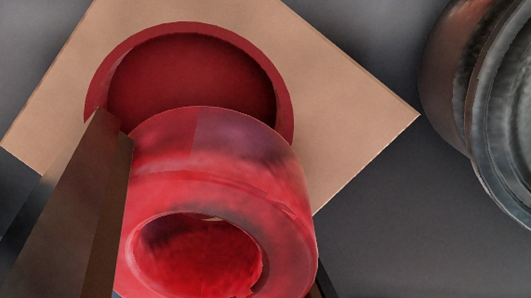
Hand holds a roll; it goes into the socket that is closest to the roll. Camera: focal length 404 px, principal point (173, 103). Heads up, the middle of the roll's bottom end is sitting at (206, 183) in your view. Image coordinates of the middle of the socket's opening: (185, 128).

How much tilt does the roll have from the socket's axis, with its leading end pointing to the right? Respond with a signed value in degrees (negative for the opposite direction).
1
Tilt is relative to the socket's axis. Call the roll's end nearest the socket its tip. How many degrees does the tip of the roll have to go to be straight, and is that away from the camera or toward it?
15°, away from the camera
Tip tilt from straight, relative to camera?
15° toward the camera.
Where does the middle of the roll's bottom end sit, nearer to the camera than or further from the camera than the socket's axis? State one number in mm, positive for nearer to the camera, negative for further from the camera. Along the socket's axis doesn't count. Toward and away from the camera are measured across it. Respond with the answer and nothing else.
-6.0
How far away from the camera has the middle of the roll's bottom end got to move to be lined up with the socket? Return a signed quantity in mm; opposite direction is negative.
-6.0
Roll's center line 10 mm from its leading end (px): (200, 231)
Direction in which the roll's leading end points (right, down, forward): [0.16, -0.51, 0.84]
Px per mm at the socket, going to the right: 5.6
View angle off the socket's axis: 21°
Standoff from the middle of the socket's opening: 8.1 mm
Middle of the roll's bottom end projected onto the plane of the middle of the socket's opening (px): (208, 162)
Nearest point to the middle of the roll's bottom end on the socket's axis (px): (181, 145)
